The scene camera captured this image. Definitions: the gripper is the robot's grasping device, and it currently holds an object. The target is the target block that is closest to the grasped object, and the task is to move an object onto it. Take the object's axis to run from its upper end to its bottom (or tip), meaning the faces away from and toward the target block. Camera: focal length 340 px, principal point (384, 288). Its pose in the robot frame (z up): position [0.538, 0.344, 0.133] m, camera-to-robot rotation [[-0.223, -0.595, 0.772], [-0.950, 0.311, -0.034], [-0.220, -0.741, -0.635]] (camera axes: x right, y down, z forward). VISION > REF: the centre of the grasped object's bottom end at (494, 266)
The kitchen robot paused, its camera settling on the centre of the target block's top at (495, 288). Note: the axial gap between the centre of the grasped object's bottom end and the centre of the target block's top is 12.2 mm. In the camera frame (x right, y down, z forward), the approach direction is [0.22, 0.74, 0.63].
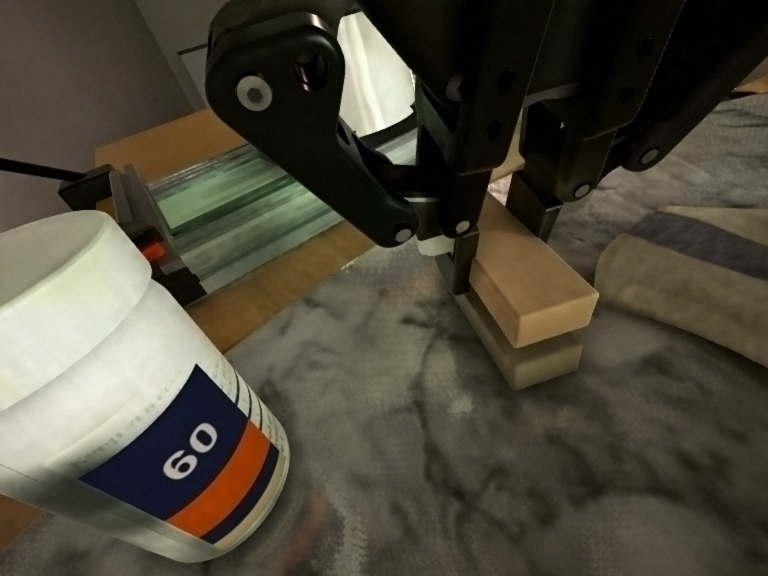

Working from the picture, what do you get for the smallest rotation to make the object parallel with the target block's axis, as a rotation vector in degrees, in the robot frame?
[-2, 3, 0]
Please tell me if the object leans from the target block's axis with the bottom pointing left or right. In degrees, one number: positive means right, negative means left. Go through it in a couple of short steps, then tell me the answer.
Bottom at (494, 266)
10 mm back along its center line: (495, 245)
If it were straight, that would be at (493, 245)
The difference has a component of 1.6 px right
At about 2.86 px/mm, that's 1.6 / 2.86 = 0.6 mm
Its upper end leans asin(0.6 / 10) = 3° that way, so its bottom points left
Answer: -3
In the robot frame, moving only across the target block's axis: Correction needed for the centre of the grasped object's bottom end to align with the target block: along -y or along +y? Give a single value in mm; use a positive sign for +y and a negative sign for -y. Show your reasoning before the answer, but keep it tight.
Move right ≈ 0.3 mm, along [-0.44, -0.90, 0.00]
Move to the far side ≈ 0.5 mm, along [0.90, -0.44, 0.00]
y: 0.3 × -0.9 + 0.5 × -0.44 = -0.5 mm
Answer: -0.5
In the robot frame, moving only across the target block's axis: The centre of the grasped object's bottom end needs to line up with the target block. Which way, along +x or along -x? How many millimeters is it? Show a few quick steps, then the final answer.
Move right ≈ 0.3 mm, along [-0.44, -0.90, 0.00]
Move to the far side ≈ 0.5 mm, along [0.90, -0.44, 0.00]
x: 0.3 × -0.44 + 0.5 × 0.9 = 0.3 mm
Answer: +x, 0.3 mm
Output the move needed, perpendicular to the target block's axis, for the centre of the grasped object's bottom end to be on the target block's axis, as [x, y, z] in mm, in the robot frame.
[0.4, -0.5, 0.0]
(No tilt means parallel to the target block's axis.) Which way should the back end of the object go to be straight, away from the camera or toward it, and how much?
Away from the camera, 2 degrees.
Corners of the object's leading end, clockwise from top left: (430, 226), (480, 211), (589, 326), (514, 350)
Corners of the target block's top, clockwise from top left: (435, 251), (483, 235), (585, 344), (513, 369)
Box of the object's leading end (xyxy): [430, 211, 589, 350]
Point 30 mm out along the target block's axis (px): (494, 226)
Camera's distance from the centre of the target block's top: 14.7 cm
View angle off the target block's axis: 48 degrees
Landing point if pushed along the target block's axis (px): (494, 289)
